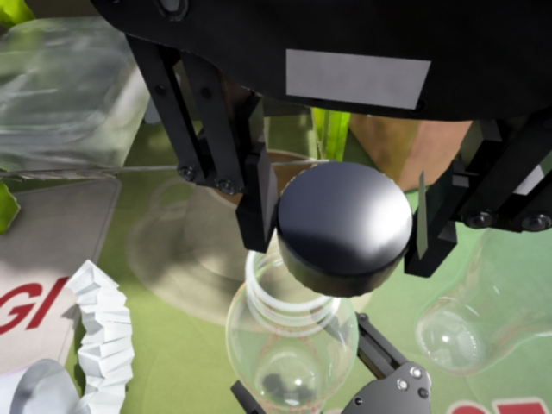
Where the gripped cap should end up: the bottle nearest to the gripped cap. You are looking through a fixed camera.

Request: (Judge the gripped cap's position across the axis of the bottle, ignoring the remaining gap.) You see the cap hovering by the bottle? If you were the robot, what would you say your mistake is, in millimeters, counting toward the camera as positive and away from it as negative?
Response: -8.2 mm

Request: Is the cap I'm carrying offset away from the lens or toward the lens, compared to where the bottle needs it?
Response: It's offset away from the lens.

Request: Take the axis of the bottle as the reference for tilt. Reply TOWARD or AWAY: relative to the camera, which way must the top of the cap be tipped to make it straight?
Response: AWAY

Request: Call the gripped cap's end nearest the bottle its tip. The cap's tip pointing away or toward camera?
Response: away

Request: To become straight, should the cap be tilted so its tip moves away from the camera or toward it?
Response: It should be tilted so its tip moves toward the camera.

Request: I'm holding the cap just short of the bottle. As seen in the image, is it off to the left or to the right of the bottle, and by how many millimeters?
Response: To the right, 13.7 mm

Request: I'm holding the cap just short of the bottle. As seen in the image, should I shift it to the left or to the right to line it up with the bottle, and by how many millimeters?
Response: To the left, 13.7 mm
